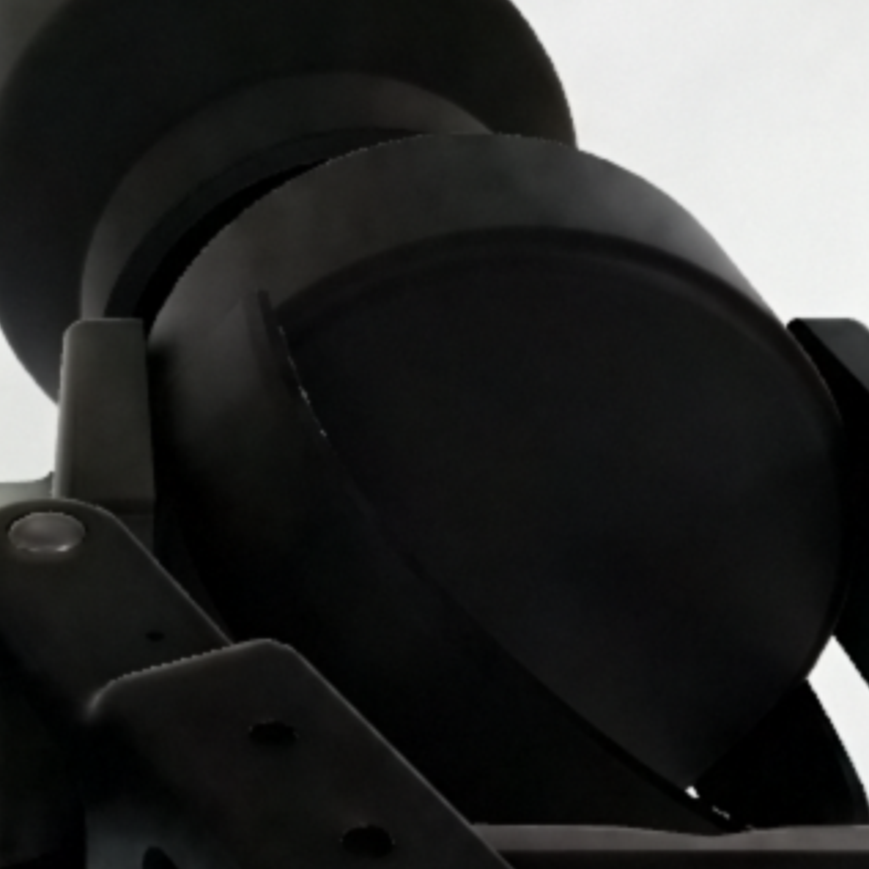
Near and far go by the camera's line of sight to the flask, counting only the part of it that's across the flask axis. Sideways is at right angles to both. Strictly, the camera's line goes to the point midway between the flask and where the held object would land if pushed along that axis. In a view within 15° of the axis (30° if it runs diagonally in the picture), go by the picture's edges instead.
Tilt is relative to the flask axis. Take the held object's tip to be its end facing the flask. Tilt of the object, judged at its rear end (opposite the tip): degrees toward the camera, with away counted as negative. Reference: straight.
3°

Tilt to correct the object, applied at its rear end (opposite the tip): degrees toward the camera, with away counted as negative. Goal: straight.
-3°

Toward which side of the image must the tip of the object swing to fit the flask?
Left

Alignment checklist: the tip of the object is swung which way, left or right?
right

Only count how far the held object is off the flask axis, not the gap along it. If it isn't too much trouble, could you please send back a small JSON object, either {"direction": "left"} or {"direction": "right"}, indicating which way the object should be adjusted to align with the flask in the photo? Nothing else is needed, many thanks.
{"direction": "left"}

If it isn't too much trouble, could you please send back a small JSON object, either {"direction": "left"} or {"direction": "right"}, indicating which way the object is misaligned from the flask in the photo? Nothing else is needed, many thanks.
{"direction": "right"}
